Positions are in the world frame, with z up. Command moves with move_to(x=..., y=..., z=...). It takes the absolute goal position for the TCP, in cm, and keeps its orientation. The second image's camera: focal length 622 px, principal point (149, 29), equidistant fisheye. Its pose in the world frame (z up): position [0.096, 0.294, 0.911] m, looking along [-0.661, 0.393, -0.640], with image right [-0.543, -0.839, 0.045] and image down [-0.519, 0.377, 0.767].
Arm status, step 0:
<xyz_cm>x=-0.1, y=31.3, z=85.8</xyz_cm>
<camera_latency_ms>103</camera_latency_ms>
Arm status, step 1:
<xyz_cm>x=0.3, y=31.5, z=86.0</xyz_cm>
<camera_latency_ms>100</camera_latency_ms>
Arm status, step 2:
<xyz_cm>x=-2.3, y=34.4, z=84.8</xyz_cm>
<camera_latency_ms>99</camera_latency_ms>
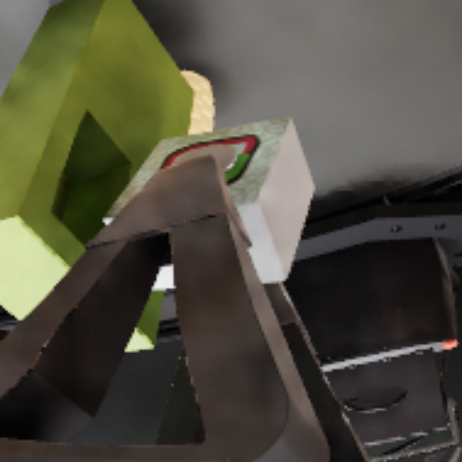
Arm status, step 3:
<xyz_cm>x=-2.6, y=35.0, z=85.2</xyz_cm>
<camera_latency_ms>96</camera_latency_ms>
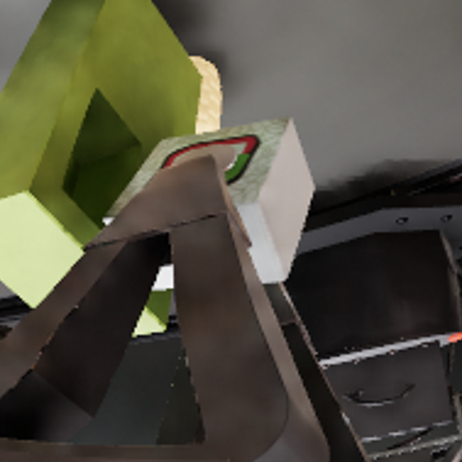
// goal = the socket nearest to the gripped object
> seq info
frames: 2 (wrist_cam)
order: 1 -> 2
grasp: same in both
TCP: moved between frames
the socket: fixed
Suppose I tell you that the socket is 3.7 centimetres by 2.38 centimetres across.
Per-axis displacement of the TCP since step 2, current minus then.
x=-0.3, y=0.6, z=0.4
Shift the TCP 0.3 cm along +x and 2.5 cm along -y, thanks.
move_to(x=-2.3, y=32.5, z=85.2)
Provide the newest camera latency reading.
96 ms
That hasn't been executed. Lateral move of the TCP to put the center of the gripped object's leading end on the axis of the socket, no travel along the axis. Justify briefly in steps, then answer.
Now at x=-2.6, y=35.0, z=85.2
Move by x=0.7, y=0.0, z=-1.2
x: -2.6 + 0.7 = -1.9
y: 35.0 + 0.0 = 35.0
z: 85.2 - 1.2 = 84.0
Final answer: move_to(x=-1.9, y=35.0, z=84.0)
